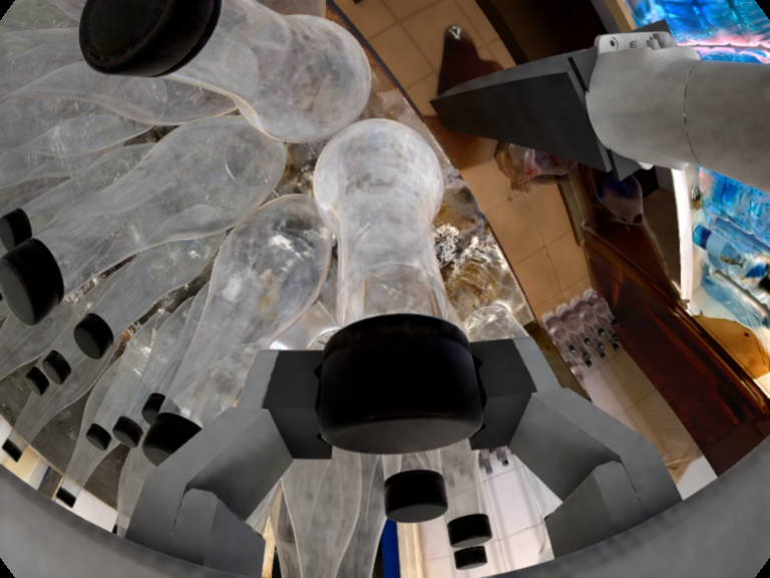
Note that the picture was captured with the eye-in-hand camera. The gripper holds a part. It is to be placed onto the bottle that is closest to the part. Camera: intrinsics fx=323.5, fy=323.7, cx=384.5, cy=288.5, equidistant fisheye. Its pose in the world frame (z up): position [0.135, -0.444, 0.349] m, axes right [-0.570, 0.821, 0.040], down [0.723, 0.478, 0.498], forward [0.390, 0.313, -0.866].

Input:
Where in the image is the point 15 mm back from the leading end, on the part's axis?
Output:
x=401, y=426
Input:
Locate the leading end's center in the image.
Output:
x=396, y=356
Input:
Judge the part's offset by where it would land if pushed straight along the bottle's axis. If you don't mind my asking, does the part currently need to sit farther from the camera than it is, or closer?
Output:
farther
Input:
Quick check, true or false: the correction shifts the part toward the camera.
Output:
False
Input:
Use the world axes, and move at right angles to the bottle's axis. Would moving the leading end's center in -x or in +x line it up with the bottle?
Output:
+x
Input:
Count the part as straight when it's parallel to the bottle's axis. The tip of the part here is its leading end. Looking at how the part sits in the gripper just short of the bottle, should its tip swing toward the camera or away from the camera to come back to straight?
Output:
Its tip should swing 19° away from the camera.
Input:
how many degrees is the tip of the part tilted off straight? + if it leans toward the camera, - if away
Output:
+19°
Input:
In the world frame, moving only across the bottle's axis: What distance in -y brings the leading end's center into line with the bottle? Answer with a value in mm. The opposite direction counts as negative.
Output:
-2.1
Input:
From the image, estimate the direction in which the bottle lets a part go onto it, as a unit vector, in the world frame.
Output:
[0.00, 0.00, -1.00]
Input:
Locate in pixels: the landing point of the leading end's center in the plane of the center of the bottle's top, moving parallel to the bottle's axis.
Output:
x=394, y=336
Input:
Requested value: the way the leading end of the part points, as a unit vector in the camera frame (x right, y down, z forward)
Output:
[-0.04, -0.76, 0.65]
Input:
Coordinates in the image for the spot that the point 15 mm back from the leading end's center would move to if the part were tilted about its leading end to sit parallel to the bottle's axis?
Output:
x=402, y=413
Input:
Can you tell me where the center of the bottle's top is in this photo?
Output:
x=396, y=346
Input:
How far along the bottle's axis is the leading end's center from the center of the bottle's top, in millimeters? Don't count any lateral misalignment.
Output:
6.6 mm
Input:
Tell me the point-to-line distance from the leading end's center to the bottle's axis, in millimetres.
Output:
3.0 mm
